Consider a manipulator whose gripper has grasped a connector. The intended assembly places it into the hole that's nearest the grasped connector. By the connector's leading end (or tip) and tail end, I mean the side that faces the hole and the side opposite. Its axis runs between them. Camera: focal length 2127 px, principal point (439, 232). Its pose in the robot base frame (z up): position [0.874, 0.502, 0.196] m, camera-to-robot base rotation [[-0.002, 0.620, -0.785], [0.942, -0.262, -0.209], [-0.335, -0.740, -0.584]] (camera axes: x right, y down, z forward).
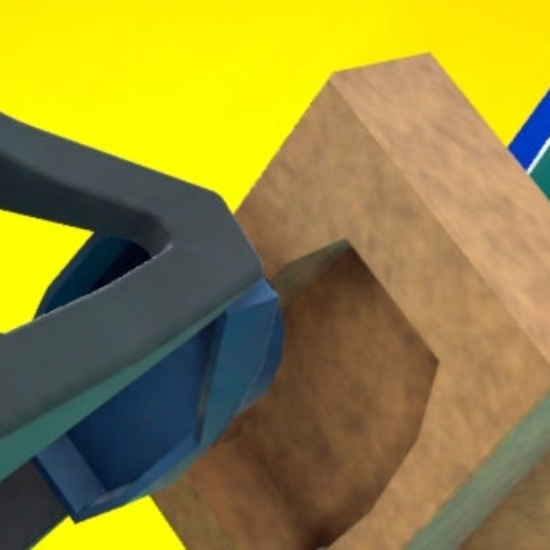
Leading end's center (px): (226, 328)
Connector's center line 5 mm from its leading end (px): (202, 337)
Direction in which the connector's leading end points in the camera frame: [0.63, -0.22, 0.75]
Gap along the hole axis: 2.6 mm
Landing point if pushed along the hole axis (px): (239, 324)

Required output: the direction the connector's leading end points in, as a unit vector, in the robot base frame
[-0.72, 0.49, -0.48]

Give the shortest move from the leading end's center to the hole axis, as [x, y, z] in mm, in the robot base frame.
[11.5, 6.2, -10.1]

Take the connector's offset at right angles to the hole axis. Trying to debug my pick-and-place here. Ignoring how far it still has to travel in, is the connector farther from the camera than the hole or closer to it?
Farther

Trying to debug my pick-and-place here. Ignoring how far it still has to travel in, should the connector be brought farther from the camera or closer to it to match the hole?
Closer

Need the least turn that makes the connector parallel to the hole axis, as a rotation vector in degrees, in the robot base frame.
[0, -1, -1]

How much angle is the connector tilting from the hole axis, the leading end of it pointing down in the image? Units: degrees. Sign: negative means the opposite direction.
-1.5

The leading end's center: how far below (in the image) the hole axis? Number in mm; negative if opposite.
-15.5

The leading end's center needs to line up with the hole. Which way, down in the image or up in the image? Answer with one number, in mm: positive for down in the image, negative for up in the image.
+15.5
